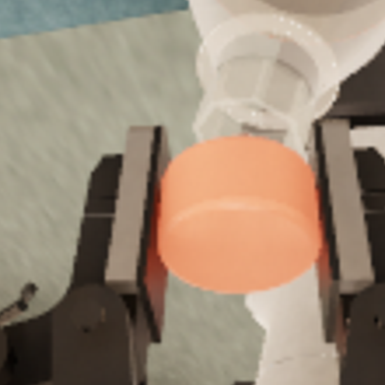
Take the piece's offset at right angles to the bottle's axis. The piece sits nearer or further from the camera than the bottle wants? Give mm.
Nearer, 3.8 mm.
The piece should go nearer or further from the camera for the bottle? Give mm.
Further, 3.8 mm.
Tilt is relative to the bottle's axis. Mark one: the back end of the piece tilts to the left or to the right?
right
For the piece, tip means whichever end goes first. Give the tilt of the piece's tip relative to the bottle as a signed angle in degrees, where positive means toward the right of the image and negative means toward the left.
-14°
